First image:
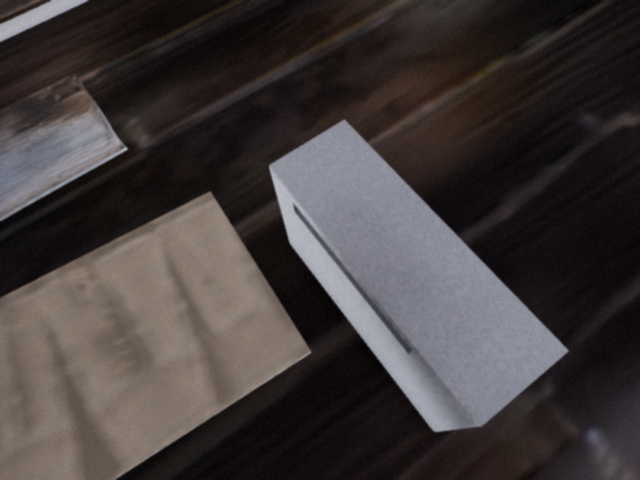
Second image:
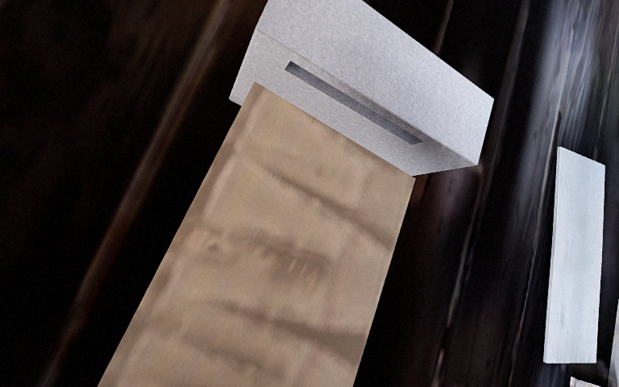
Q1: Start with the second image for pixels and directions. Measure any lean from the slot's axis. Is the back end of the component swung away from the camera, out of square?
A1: No
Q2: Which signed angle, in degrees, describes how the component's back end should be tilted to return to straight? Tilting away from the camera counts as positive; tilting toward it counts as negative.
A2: +4°
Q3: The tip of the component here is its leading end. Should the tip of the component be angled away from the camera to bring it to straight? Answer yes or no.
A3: no
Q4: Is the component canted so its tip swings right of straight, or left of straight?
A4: Right
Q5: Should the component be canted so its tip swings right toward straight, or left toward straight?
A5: Left
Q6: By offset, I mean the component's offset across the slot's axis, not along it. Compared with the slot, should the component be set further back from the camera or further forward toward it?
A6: Further back
